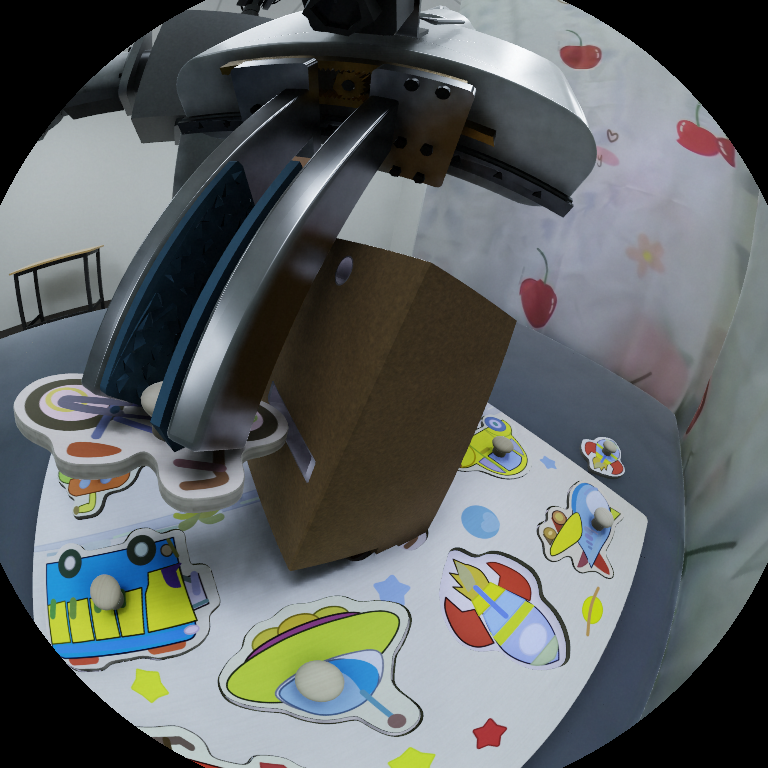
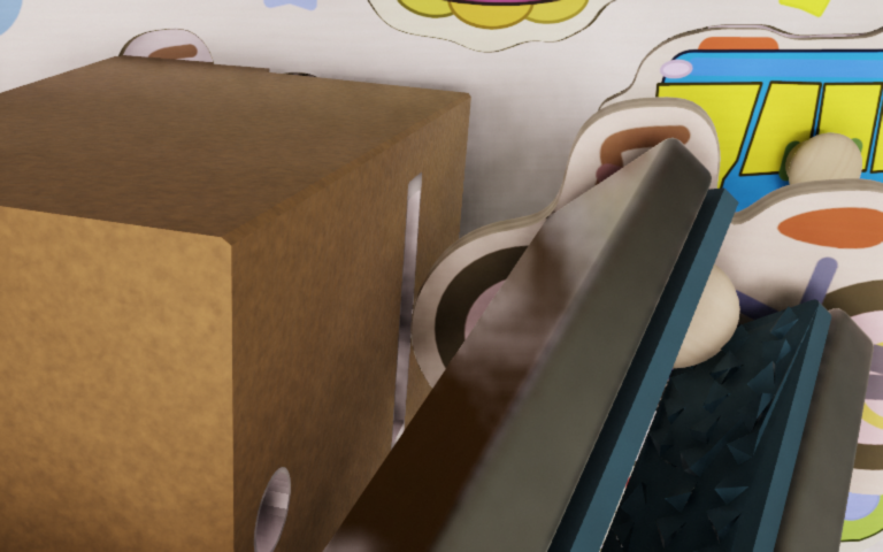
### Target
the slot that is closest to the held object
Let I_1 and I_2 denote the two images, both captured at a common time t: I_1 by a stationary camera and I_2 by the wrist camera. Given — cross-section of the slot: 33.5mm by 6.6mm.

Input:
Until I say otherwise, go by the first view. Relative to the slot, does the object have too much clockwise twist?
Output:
No.

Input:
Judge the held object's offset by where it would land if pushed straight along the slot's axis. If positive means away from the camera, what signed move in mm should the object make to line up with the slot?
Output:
+2 mm

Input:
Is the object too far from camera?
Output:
No

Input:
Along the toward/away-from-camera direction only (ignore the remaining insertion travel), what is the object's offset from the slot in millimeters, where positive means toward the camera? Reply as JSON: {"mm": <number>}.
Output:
{"mm": 2}

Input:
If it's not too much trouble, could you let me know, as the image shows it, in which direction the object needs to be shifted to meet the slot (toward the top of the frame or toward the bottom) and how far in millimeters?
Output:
Toward the bottom of the frame, 1 mm

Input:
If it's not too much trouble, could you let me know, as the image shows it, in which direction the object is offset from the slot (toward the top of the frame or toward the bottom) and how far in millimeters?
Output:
Toward the top of the frame, 1 mm

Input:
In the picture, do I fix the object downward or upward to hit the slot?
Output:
Fix it downward in the picture.
